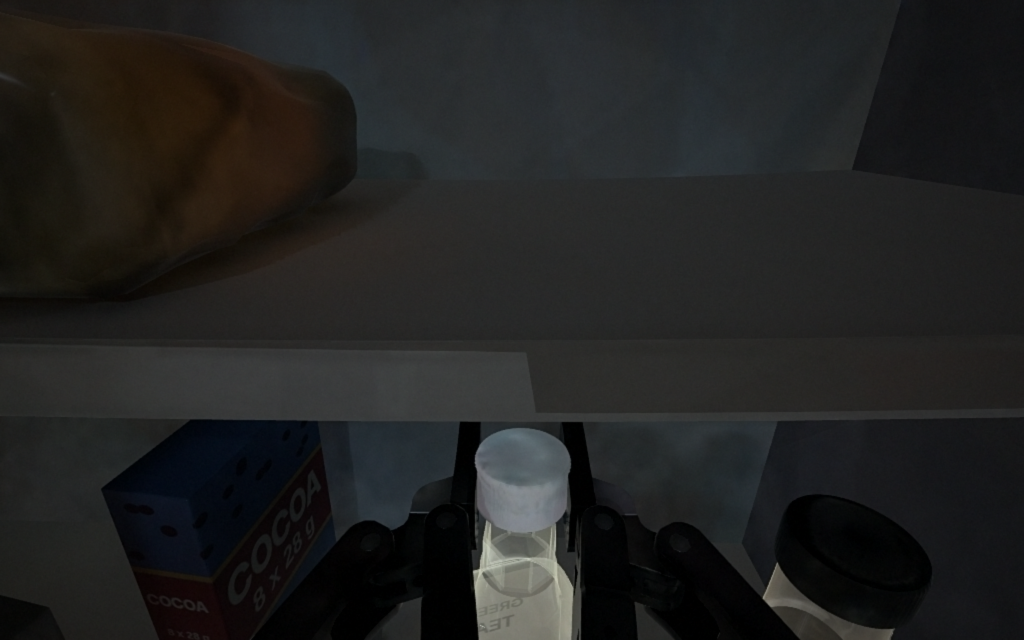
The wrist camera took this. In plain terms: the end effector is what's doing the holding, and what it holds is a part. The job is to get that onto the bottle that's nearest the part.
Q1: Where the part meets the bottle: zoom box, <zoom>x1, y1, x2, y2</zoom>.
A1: <zoom>440, 410, 630, 600</zoom>
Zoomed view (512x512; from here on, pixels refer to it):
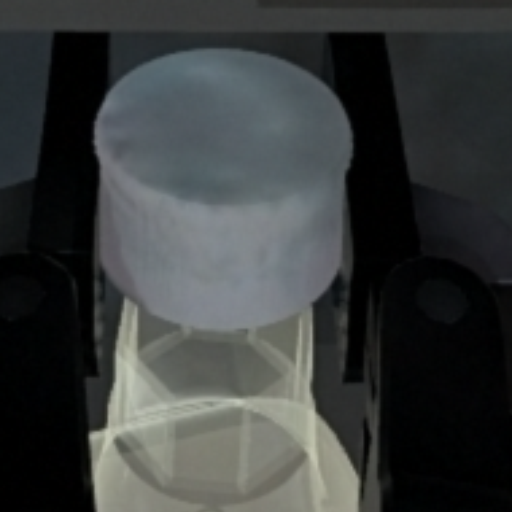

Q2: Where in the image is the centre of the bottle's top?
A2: (216, 327)

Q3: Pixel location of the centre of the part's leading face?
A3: (219, 233)

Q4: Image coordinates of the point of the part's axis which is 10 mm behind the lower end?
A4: (221, 166)

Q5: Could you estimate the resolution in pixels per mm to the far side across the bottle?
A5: 6.5

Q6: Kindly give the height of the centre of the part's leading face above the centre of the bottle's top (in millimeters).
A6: 10.6

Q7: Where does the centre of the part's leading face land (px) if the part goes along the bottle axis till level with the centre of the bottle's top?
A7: (215, 300)

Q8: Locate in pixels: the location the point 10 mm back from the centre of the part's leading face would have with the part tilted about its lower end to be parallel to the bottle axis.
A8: (222, 167)

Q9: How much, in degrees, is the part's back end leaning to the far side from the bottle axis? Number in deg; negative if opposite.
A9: 1.2

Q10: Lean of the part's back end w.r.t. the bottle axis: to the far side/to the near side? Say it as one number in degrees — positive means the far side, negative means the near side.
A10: 1.2

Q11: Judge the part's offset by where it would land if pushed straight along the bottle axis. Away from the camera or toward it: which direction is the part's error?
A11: Away from the camera.

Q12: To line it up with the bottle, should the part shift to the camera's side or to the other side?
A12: the camera's side
